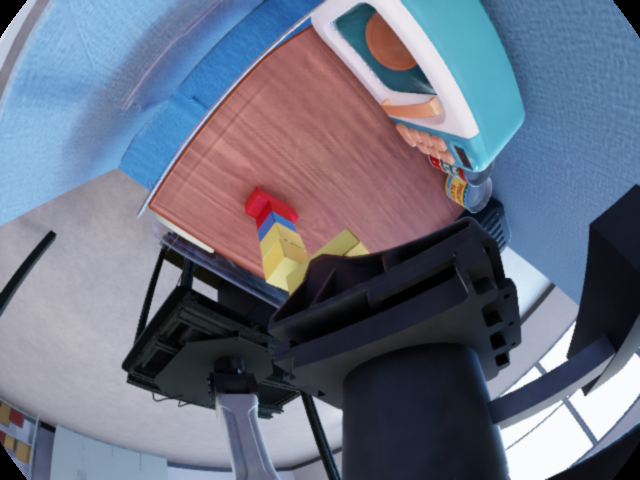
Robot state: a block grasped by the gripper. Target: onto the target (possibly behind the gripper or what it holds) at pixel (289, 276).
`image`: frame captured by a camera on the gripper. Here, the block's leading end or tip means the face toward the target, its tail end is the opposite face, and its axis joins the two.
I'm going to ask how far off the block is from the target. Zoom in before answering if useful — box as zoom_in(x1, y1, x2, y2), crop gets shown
zoom_in(210, 150, 410, 350)
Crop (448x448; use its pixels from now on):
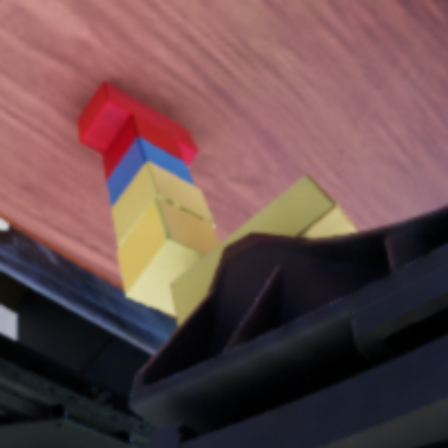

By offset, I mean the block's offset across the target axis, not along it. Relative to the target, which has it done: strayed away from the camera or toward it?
toward

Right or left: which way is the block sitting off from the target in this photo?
right

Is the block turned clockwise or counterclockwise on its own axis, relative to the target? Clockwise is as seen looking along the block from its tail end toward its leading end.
Clockwise

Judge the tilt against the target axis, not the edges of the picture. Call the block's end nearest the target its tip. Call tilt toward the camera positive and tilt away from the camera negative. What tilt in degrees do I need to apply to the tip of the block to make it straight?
+11°

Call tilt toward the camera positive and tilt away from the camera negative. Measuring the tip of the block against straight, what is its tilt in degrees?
-11°

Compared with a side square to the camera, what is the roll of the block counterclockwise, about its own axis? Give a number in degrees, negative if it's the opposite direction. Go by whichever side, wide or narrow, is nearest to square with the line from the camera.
12

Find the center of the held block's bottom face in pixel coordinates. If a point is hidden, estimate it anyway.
(261, 256)

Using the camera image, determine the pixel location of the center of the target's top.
(178, 282)

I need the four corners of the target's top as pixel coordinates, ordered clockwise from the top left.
(167, 238), (232, 266), (187, 322), (123, 298)

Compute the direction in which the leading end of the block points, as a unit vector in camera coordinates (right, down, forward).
[-0.22, -0.37, 0.90]

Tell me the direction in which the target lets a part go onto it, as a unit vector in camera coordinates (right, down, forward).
[-0.29, -0.52, 0.80]

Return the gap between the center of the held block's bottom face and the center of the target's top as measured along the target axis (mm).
10.9

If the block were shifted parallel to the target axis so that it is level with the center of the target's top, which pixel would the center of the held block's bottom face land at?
(252, 238)
